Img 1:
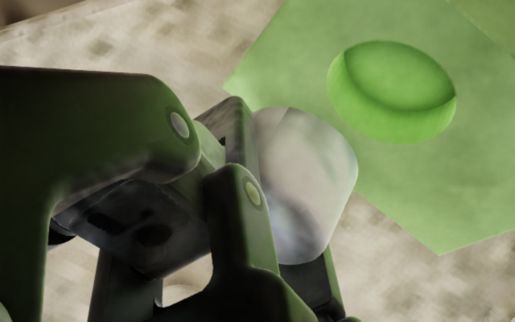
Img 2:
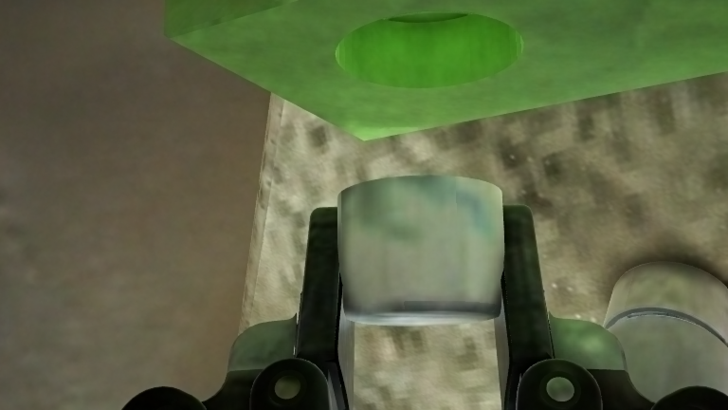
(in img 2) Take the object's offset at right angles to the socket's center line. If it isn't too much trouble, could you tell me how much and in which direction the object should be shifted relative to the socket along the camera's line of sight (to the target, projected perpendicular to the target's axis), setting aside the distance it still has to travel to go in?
16.5 mm toward the camera

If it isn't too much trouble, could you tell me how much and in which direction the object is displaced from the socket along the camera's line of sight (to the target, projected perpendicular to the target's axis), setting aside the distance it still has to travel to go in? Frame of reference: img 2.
16.5 mm away from the camera

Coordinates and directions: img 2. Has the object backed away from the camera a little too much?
Yes

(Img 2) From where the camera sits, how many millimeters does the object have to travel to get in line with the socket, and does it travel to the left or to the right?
2.7 mm, to the right

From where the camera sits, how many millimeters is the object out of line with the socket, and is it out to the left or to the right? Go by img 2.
2.7 mm, to the left

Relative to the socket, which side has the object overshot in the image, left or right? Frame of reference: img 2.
Left
